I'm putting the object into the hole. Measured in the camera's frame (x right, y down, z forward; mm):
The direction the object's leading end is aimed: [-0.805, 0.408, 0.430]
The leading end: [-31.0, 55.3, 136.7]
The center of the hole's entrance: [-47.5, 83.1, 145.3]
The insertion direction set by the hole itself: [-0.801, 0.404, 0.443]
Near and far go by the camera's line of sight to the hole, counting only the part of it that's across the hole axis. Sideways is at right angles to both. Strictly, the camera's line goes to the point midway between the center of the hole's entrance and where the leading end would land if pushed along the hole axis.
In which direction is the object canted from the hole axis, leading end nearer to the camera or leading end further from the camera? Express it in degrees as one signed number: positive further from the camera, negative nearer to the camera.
-0.7
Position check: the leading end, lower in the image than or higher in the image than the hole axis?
Higher
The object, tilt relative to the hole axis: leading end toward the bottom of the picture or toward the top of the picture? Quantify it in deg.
Down, 0.4 degrees
